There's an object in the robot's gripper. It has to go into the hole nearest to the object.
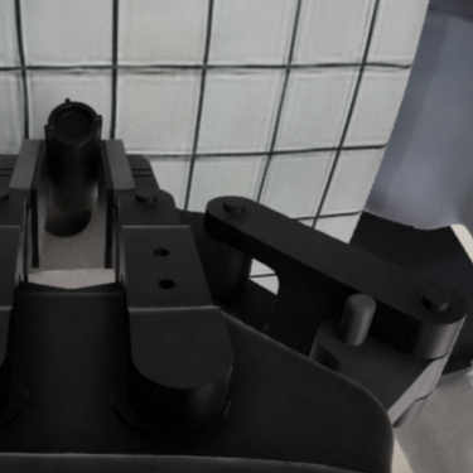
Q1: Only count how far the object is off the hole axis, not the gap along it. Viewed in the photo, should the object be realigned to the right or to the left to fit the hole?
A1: Left
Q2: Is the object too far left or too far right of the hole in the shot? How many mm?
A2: Right, 4.1 mm
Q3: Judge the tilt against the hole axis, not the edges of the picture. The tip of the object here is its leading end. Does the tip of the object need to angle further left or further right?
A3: Further right
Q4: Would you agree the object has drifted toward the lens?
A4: No
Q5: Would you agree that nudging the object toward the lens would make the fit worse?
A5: No
